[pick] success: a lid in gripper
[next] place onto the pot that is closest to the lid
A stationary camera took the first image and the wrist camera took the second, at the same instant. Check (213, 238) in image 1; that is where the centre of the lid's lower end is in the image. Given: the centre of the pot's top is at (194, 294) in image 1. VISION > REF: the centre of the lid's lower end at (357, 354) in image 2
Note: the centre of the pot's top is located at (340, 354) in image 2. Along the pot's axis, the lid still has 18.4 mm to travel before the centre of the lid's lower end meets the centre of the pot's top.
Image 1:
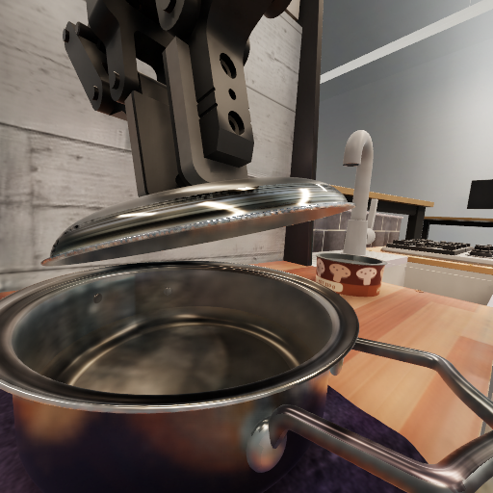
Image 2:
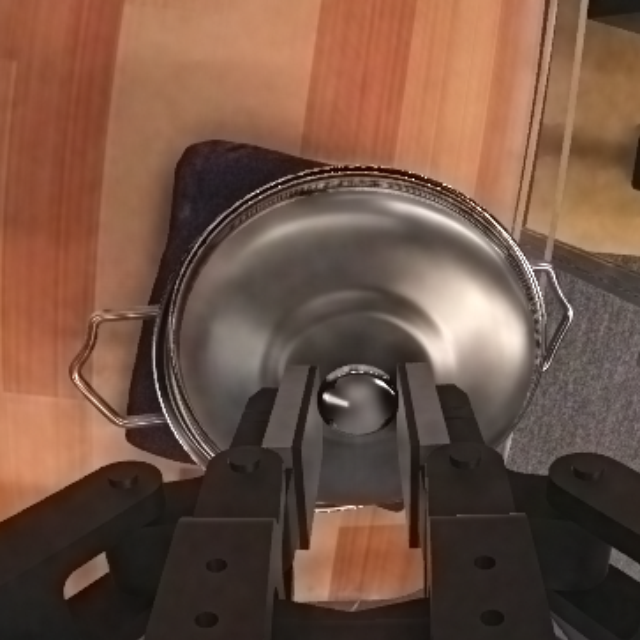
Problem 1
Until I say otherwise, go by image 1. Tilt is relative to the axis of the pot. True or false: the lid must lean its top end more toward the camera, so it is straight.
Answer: True
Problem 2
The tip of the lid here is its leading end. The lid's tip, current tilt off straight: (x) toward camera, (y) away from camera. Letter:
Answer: x
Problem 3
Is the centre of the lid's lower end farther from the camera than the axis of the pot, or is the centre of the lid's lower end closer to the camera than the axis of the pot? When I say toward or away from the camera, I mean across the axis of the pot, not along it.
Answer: farther
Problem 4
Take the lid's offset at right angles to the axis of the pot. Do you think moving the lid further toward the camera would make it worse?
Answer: No
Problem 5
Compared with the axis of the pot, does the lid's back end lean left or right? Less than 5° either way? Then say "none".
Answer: left
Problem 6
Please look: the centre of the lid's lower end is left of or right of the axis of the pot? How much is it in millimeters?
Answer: right, 5.3 mm
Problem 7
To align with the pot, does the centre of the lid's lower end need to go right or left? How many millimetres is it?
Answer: left, 5.3 mm
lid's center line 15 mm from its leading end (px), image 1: (204, 195)
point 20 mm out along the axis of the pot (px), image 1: (197, 234)
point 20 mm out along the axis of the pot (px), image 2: (360, 384)
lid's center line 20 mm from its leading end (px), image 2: (357, 398)
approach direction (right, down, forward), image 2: [-0.27, -0.17, 0.95]
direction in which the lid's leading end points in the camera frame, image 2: [-0.01, -0.26, 0.96]
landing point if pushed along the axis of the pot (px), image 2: (339, 329)
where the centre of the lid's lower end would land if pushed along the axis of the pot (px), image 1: (210, 290)
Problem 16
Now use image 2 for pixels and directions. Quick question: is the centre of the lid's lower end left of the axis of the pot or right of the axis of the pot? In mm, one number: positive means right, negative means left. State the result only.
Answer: -0.3
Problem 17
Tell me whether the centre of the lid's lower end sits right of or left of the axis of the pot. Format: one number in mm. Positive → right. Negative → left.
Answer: -0.3
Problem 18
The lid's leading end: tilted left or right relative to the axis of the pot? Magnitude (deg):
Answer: right, 15.1°
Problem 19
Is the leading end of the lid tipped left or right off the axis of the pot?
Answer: right
